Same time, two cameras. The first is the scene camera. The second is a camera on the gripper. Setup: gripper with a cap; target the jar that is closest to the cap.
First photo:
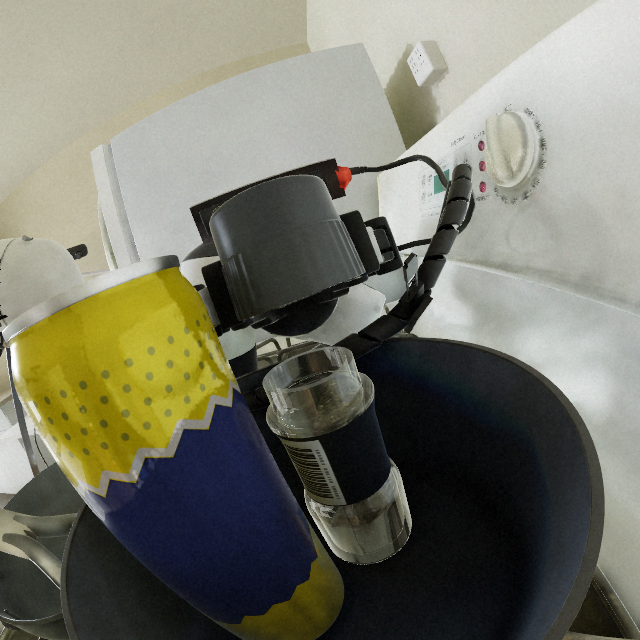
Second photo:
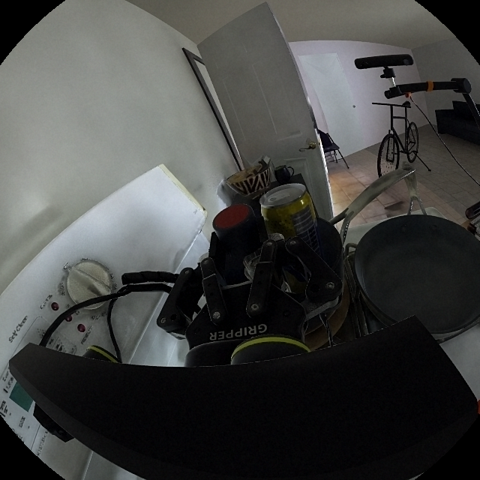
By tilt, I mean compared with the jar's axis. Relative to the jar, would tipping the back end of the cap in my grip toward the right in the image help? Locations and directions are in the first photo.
Yes
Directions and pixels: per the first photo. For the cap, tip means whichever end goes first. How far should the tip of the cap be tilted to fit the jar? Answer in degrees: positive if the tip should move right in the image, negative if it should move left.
-3°
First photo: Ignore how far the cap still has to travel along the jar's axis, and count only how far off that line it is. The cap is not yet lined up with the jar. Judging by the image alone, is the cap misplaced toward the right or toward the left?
Toward the right
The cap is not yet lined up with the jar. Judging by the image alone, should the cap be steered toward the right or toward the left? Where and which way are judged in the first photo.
Toward the left
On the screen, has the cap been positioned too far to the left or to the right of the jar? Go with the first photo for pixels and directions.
It has been positioned too far to the right.
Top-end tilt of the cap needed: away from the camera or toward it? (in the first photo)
The top end needs tilting 8° toward the camera.
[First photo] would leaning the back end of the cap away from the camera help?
no
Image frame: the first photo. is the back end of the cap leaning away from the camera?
yes
